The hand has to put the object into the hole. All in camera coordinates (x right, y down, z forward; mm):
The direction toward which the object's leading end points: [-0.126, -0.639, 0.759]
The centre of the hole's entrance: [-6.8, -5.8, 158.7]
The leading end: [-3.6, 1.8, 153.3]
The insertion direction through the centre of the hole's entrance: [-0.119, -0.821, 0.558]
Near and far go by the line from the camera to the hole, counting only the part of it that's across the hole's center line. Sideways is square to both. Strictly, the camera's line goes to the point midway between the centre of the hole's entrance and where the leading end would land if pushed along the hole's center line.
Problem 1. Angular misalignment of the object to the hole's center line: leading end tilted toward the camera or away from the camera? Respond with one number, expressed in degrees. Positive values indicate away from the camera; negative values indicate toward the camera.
16

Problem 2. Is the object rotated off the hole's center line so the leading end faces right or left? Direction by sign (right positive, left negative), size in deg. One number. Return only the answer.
-1

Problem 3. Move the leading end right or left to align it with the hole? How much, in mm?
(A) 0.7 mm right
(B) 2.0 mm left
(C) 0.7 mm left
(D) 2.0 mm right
B
